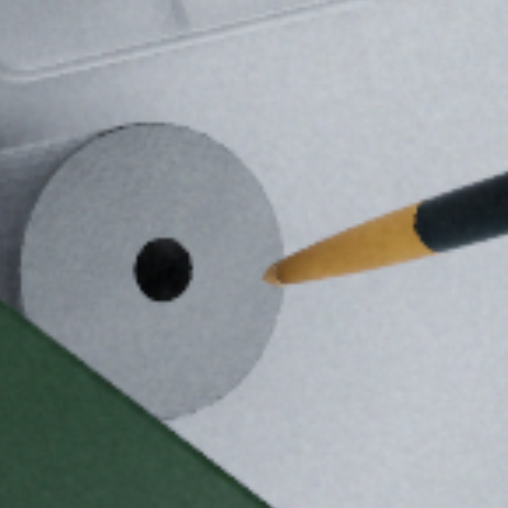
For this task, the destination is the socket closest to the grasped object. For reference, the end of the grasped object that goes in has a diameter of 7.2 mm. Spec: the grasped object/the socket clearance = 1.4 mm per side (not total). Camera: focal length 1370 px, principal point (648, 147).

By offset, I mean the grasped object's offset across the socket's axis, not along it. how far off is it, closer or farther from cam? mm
farther, 5 mm
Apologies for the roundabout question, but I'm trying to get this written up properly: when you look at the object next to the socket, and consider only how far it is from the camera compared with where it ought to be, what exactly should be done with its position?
Move it closer to the camera
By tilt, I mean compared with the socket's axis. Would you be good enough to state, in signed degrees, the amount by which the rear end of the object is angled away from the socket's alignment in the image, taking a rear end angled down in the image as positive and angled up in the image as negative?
-8°
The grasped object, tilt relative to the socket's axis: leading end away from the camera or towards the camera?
away
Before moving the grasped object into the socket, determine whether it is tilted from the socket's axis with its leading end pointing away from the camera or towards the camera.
away
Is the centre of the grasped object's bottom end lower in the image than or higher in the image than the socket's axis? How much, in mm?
lower, 3 mm
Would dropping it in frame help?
No
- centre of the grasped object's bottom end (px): (262, 279)
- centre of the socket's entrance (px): (163, 269)
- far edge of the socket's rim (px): (192, 268)
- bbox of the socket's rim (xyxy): [134, 238, 192, 301]
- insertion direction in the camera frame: [-0.78, 0.10, 0.62]
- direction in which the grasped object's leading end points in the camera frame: [-0.73, 0.23, 0.64]
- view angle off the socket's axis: 32°
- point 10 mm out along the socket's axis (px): (200, 267)
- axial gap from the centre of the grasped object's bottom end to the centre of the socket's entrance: 18 mm
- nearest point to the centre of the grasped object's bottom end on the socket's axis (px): (230, 264)
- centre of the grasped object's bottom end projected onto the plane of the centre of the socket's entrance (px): (195, 283)
